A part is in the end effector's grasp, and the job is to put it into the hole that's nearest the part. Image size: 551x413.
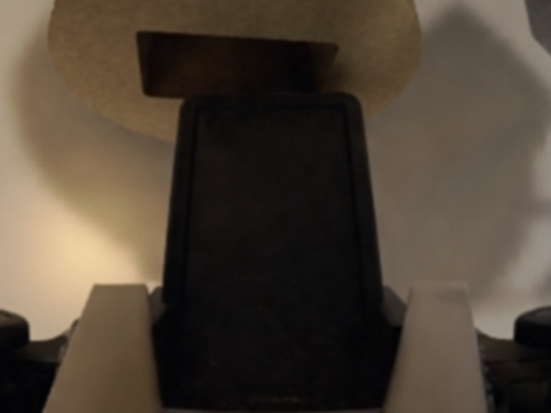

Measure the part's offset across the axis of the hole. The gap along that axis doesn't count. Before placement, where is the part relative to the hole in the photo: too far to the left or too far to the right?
It's too far to the right.

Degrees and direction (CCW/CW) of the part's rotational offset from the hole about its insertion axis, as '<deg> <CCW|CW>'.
7.8 CCW

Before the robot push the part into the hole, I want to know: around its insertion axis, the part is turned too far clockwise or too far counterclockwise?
Too far counterclockwise

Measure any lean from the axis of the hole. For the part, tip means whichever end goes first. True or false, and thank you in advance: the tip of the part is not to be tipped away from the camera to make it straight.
True

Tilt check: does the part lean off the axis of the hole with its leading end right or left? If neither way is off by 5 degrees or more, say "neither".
neither

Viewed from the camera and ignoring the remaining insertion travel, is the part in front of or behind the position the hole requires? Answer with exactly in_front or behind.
behind
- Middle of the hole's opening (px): [233, 72]
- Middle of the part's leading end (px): [270, 120]
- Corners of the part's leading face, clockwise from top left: [186, 90], [354, 89], [343, 144], [198, 146]
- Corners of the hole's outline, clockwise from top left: [135, 30], [340, 43], [314, 106], [143, 96]
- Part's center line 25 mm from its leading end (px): [271, 196]
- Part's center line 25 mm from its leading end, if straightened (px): [272, 199]
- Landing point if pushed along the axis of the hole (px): [270, 89]
